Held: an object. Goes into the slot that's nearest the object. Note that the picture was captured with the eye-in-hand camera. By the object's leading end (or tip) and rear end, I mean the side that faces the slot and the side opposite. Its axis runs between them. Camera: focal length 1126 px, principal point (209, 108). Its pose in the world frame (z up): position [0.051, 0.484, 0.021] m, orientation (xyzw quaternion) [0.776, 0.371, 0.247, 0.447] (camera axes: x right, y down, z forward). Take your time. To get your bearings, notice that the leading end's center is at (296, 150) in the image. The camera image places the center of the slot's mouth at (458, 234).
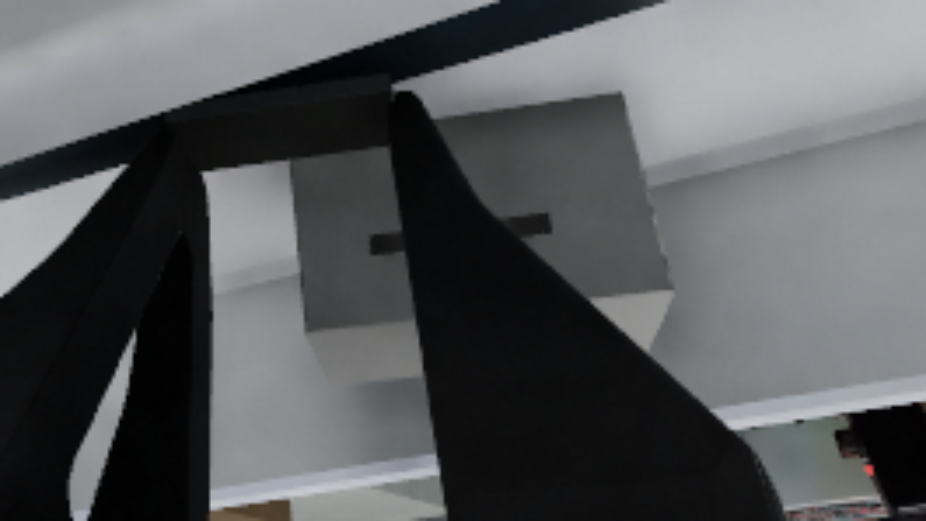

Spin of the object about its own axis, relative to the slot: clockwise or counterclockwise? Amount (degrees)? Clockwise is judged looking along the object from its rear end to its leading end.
Clockwise, 0.7°
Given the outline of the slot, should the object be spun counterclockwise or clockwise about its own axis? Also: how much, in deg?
Counterclockwise, 0.7°
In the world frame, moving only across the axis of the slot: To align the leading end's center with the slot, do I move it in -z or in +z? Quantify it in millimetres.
0 mm
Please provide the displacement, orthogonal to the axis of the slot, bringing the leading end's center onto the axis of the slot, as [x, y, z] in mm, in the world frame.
[8.6, 18.6, -0.3]
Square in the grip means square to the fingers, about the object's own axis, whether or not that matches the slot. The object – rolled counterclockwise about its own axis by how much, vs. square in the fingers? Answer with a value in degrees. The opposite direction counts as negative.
+0.8
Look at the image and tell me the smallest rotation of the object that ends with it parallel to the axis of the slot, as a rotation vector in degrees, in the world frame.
[0, 0, -1]
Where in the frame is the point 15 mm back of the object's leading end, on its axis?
(275, 98)
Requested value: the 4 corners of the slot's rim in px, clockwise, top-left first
(366, 235), (548, 212), (553, 233), (368, 256)
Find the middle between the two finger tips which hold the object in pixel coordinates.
(293, 141)
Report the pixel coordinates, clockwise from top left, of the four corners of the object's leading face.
(193, 156), (400, 127), (403, 144), (194, 174)
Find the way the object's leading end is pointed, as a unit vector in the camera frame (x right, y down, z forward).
[0.23, 0.46, 0.86]
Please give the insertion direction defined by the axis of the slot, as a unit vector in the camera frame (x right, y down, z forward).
[0.21, 0.46, 0.86]
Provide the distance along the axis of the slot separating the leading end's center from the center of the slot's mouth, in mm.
39 mm
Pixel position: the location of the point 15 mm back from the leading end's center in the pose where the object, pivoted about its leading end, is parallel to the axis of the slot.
(278, 98)
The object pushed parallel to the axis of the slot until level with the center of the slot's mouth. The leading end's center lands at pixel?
(330, 252)
